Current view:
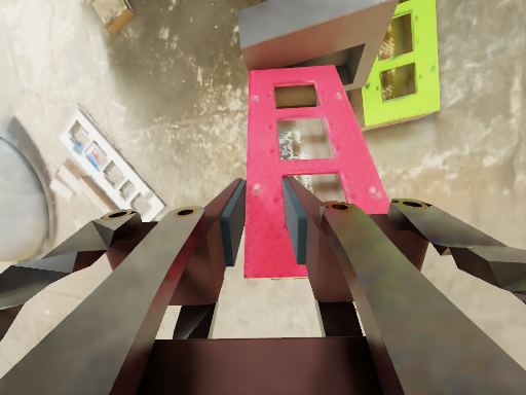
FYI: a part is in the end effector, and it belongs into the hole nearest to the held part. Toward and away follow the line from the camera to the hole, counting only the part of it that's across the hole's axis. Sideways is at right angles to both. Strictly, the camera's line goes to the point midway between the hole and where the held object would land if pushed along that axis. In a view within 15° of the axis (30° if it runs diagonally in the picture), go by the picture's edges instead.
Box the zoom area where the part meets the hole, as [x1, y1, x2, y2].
[130, 10, 420, 300]
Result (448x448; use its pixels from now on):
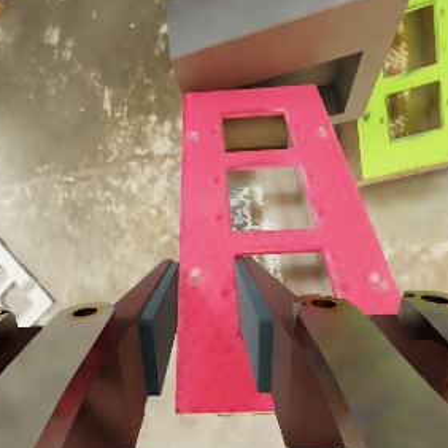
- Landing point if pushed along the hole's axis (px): (244, 113)
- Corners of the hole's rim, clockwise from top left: (220, 92), (363, 50), (344, 112), (229, 141)
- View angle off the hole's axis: 44°
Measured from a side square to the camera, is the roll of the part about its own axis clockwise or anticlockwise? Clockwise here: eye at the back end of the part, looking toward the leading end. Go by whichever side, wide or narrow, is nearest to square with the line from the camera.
Clockwise
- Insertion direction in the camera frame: [-0.09, -0.96, 0.27]
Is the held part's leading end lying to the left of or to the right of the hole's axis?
Left
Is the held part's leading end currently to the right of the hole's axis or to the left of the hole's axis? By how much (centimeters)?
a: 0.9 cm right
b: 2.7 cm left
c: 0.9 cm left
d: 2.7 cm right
b
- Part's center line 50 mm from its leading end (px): (254, 171)
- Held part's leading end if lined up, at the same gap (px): (287, 110)
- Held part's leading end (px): (246, 121)
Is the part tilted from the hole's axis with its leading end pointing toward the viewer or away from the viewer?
Away
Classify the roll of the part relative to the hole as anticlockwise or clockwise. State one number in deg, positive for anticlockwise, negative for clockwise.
-11
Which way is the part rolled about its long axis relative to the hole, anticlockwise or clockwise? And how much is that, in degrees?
Clockwise, 11°
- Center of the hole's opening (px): (286, 103)
